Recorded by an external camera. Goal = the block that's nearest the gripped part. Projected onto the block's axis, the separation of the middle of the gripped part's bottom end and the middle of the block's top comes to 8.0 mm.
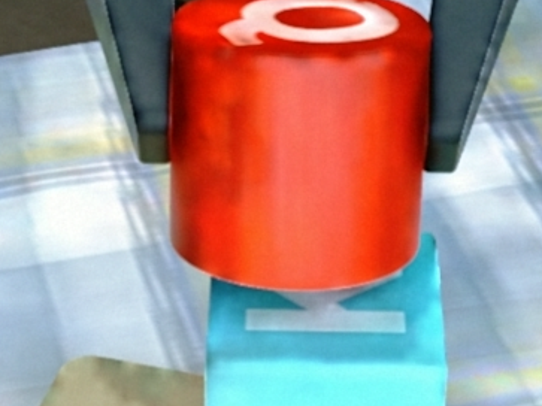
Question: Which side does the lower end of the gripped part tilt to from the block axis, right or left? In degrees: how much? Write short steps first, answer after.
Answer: Lower end at [293, 242]
20 mm back along its center line: [299, 87]
If it were straight, that would be at [296, 103]
The difference has a component of 2.2 px right
At about 8.5 px/mm, that's 2.2 / 8.5 = 0.3 mm
Its rear end leans asin(0.3 / 20) = 1° that way, so its lower end points left
Answer: 1° left
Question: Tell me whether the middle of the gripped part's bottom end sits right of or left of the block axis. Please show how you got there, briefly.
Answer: Lower end at [293, 242], block at [325, 294]
Gap along the axis ≈ 8.0 mm
Pushed straight on, it lands at [292, 295]
Its miss has a component of 32.3 px left
Scale that way ≈ 8.06 px/mm
Offset = 32.3 / 8.06 = 4.0 mm
Answer: Left
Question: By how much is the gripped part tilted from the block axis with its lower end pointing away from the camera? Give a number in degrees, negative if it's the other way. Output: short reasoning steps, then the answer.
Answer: Lower end at [293, 242]
20 mm back along its center line: [299, 87]
If it were straight, that would be at [296, 103]
The difference has a component of 19.7 px farther from the camera
At about 4.44 px/mm, that's 19.7 / 4.44 = 4.4 mm
Its rear end leans asin(4.4 / 20) = 13° that way, so its lower end points closer to the camera
Answer: -13
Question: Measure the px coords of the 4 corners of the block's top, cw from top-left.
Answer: [211, 225], [436, 228], [449, 371], [203, 367]
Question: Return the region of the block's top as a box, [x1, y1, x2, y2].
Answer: [203, 225, 449, 371]
